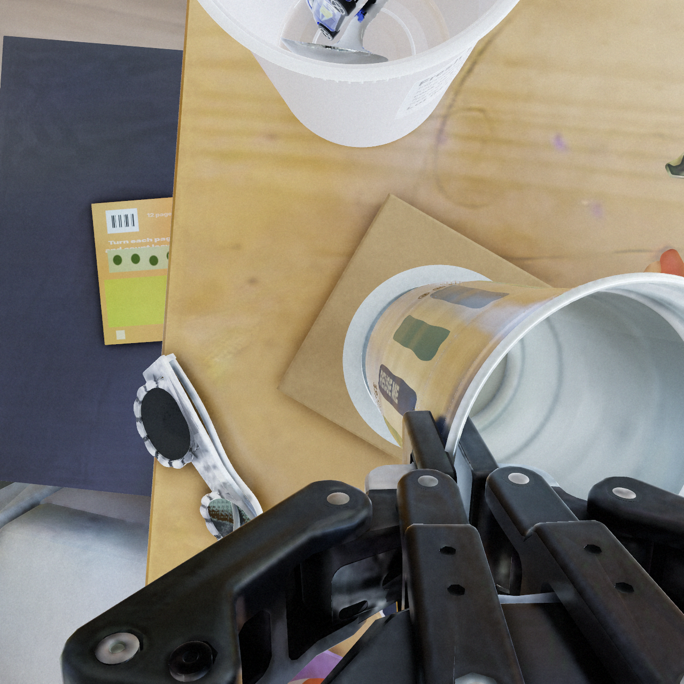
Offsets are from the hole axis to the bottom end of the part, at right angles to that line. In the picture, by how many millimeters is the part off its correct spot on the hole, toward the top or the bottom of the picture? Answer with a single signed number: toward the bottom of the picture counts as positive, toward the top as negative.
-2.7 mm
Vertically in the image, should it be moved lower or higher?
Lower
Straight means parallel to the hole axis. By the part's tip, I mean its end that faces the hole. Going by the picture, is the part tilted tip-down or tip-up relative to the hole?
tip-up
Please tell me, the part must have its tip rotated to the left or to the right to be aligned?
To the right.
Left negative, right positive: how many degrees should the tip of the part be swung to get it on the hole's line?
15°
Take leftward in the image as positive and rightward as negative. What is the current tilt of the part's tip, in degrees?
15°
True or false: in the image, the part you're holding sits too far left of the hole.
True
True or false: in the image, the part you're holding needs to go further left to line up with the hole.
False
